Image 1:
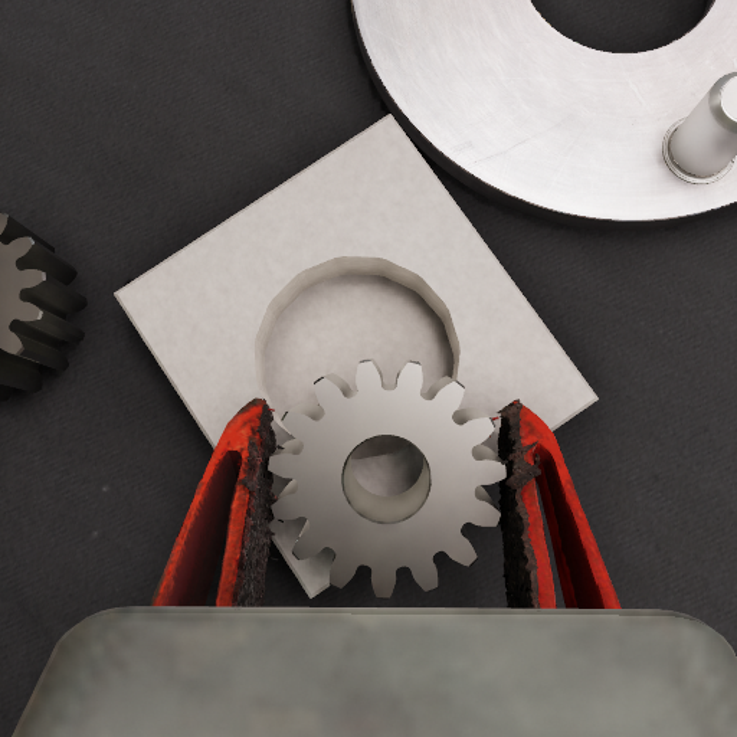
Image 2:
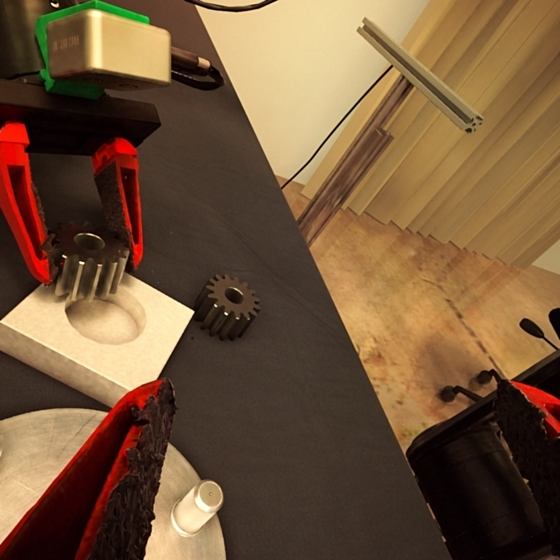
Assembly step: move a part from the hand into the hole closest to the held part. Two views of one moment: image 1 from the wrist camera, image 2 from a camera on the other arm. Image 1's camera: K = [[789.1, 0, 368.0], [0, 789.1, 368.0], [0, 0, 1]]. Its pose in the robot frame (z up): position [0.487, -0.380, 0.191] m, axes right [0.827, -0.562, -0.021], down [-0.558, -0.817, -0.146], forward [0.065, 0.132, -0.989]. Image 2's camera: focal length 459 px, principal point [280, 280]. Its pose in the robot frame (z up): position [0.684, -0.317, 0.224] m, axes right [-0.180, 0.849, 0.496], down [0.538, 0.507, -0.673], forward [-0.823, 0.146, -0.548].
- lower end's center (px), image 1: [387, 459]
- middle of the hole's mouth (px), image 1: [356, 355]
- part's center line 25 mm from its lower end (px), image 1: [386, 479]
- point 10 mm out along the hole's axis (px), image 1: [354, 347]
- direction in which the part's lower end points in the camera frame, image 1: [0.03, -0.02, 1.00]
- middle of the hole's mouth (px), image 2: [107, 312]
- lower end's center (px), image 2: [80, 278]
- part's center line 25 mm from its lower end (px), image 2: [89, 241]
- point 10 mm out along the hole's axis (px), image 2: [112, 301]
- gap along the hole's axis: 5.7 mm
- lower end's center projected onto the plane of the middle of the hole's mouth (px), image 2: [78, 285]
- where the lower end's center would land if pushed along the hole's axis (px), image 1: [387, 460]

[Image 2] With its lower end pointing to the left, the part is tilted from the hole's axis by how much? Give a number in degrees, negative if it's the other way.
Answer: -6

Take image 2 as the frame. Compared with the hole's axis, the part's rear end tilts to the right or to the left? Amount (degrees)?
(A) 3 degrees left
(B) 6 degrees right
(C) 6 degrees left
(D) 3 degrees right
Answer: C

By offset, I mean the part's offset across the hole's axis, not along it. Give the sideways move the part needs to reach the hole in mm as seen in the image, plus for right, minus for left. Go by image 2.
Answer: +20.2 mm

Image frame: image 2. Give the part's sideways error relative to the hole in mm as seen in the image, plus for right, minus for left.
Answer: -20.2 mm

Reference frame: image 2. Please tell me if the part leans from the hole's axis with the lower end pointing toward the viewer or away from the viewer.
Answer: toward

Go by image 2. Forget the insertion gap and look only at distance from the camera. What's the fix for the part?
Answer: Move it toward the camera.

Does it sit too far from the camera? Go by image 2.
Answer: Yes.
